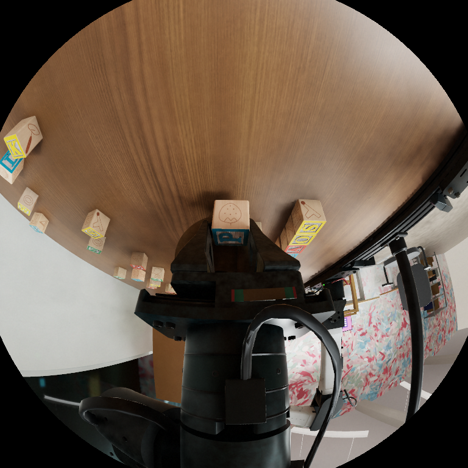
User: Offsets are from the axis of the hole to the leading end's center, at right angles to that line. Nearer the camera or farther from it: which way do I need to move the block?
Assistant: Nearer the camera.

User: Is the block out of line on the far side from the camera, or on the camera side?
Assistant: On the far side from the camera, 18.0 mm.

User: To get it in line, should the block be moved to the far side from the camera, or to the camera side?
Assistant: To the camera side, 18.0 mm.

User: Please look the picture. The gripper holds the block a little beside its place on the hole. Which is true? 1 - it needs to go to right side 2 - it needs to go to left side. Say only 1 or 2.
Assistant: 2
